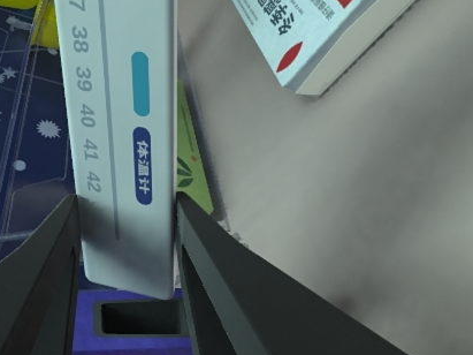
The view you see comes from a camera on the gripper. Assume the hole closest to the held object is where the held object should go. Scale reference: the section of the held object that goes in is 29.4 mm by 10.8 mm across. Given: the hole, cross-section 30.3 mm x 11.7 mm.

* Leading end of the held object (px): (131, 282)
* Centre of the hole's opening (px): (142, 318)
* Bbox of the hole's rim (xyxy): [100, 300, 187, 334]
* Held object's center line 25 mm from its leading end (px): (127, 220)
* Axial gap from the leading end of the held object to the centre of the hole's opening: 21.6 mm
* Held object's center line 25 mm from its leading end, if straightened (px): (127, 231)
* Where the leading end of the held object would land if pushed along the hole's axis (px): (133, 318)

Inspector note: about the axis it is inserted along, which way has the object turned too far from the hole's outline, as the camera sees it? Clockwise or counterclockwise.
clockwise

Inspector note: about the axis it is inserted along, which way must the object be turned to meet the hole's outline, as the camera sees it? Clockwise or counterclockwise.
counterclockwise

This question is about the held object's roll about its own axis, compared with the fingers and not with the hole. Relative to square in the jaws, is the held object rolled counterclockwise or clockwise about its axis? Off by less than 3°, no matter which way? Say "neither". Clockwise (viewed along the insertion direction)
Clockwise

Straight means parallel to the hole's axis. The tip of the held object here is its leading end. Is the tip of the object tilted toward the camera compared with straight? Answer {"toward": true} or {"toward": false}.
{"toward": true}
